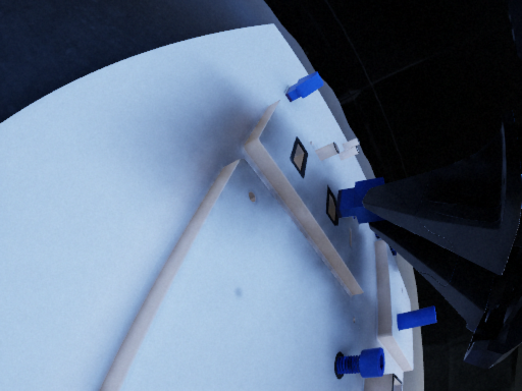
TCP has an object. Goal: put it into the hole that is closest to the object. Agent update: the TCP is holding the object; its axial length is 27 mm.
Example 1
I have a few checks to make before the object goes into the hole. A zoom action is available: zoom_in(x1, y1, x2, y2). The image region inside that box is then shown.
zoom_in(290, 130, 400, 240)
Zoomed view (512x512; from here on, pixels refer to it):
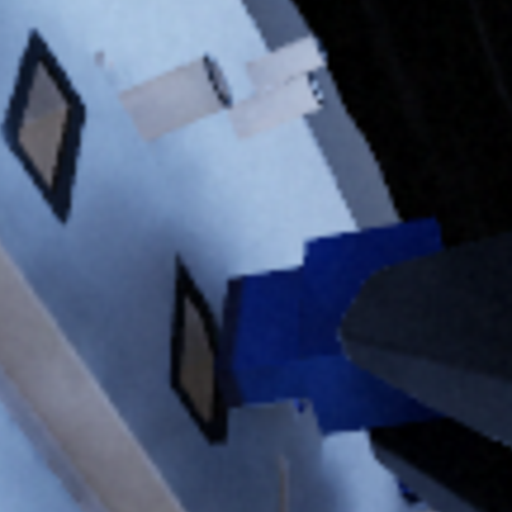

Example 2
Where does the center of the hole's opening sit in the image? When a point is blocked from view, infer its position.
(201, 358)

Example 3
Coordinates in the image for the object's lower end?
(230, 347)

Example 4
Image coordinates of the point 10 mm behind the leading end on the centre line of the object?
(310, 335)

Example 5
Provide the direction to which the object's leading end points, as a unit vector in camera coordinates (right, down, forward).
[-0.83, 0.16, 0.53]

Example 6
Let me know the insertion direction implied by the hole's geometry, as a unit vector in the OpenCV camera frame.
[-0.79, 0.32, 0.52]

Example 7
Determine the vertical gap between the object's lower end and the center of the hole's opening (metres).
0.0039 m

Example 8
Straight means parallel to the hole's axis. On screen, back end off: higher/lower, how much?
Lower, 10°
